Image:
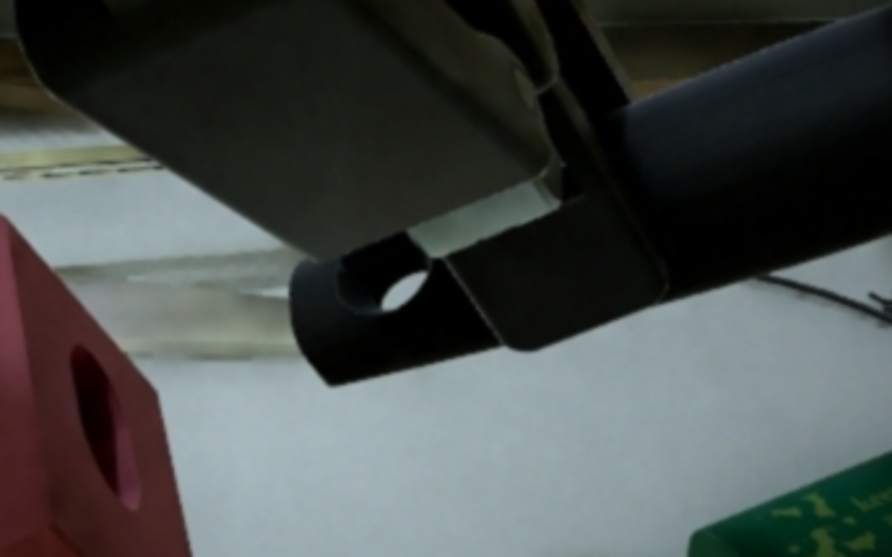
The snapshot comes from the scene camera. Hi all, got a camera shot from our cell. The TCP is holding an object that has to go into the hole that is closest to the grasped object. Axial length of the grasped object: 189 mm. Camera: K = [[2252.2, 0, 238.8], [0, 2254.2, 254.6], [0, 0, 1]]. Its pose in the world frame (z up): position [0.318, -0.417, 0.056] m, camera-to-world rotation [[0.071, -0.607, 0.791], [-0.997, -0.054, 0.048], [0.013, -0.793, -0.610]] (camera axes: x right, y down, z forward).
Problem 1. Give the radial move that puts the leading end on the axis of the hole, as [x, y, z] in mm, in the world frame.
[-8.5, 1.5, 5.6]
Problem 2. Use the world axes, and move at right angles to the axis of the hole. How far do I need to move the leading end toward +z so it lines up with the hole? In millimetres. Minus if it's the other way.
6
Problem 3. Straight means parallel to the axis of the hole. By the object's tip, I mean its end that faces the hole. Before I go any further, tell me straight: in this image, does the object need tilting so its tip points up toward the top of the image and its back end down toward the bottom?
No
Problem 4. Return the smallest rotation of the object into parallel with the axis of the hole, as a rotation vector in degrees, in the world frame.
[-1, 4, 8]
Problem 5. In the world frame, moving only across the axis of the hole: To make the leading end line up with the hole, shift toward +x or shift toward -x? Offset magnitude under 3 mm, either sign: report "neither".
-x
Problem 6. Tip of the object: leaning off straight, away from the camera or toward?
Away
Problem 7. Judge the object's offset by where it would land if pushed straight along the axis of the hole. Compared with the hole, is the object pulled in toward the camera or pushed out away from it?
Pushed out
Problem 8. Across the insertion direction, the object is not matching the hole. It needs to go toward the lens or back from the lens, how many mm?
Toward the lens, 10 mm.
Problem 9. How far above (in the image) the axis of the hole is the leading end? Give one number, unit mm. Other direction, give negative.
0
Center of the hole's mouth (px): [105, 424]
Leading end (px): [304, 326]
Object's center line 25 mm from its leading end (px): [480, 263]
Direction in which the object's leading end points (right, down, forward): [-0.89, 0.33, 0.33]
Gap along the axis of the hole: 27 mm
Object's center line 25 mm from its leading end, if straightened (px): [475, 242]
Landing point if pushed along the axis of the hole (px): [124, 414]
